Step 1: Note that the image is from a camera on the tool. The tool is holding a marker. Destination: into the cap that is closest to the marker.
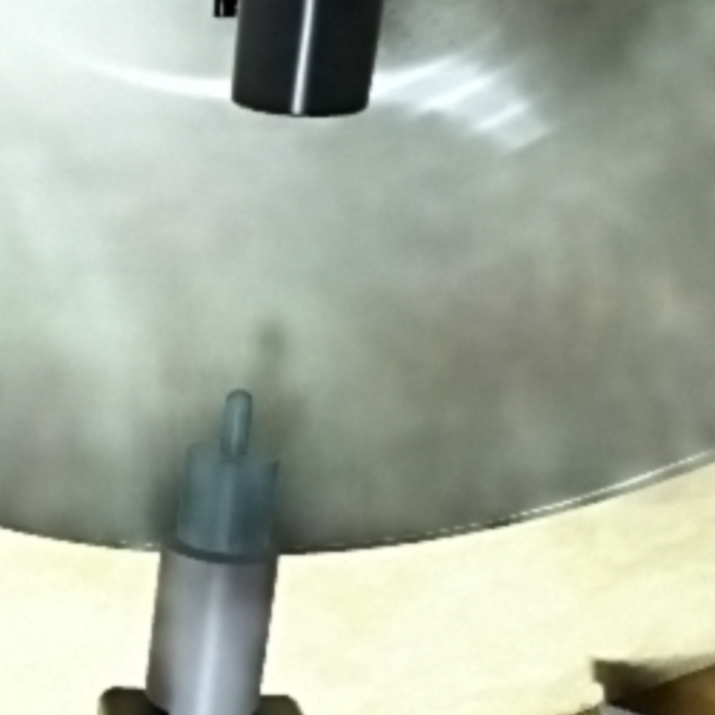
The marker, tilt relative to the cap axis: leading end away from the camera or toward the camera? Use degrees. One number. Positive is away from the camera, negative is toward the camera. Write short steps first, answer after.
Leading end at (240,388)
30 mm back along its center line: (206,663)
If it were straight, that would be at (212,646)
The difference has a component of 20.9 px toward the camera
At about 4.64 px/mm, that's 20.9 / 4.64 = 4.5 mm
Its tail end leans asin(4.5 / 30) = 9° that way, so its leading end points away from the camera
=> +9
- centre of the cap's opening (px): (298,104)
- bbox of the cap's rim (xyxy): [238, 93, 359, 115]
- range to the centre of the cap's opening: 14.5 cm
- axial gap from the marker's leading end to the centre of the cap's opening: 28.3 mm
